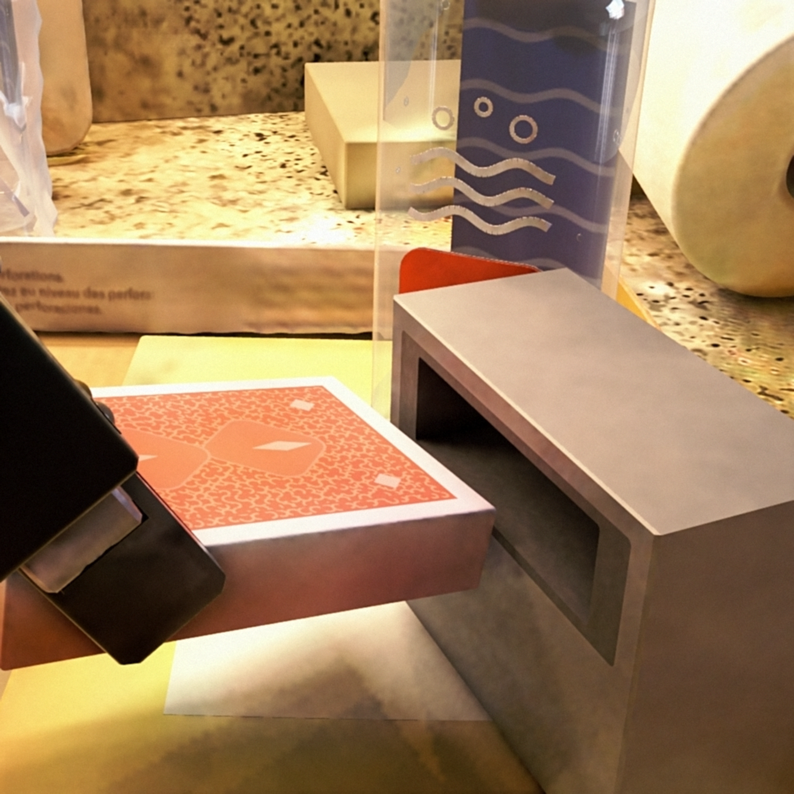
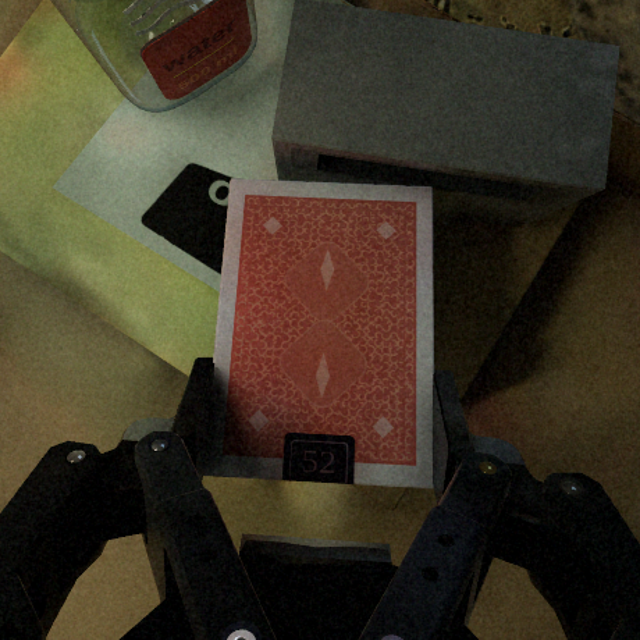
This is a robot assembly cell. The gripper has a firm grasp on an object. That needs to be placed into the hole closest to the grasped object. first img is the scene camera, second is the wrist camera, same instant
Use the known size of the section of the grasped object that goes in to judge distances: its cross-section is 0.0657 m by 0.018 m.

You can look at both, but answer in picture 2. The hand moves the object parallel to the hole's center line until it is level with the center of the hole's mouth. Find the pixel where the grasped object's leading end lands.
(332, 174)
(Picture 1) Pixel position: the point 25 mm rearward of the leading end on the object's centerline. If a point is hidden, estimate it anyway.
(296, 483)
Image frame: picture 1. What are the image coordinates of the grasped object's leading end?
(400, 472)
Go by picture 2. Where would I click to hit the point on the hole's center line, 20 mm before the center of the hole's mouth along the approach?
(416, 240)
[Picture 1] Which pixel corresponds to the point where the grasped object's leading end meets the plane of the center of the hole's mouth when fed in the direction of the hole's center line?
(425, 466)
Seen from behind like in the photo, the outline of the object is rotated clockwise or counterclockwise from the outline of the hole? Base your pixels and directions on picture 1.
counterclockwise
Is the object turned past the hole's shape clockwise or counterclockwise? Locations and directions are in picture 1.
counterclockwise
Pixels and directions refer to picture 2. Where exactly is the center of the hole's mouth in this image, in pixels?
(425, 178)
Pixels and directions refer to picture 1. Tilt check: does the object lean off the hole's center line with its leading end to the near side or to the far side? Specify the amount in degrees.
11 degrees to the far side
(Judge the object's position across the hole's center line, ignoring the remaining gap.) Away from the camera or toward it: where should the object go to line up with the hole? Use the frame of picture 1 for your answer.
Toward it
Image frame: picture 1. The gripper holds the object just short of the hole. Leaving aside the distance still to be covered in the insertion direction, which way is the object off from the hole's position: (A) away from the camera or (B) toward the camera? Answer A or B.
A
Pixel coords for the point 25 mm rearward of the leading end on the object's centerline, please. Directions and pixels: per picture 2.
(327, 263)
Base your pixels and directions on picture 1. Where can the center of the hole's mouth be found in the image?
(494, 477)
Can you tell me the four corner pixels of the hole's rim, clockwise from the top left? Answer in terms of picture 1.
(418, 353), (600, 527), (587, 627), (415, 439)
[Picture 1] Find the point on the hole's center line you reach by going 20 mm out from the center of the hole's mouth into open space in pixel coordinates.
(399, 499)
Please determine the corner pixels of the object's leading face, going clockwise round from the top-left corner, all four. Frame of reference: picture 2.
(230, 176), (433, 185), (423, 205), (235, 197)
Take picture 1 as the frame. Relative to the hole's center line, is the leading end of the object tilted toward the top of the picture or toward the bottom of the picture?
Down
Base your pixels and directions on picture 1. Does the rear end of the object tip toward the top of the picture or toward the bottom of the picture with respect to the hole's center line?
Up
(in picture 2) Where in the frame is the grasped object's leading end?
(330, 191)
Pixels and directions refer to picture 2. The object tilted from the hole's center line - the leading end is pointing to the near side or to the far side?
Far side
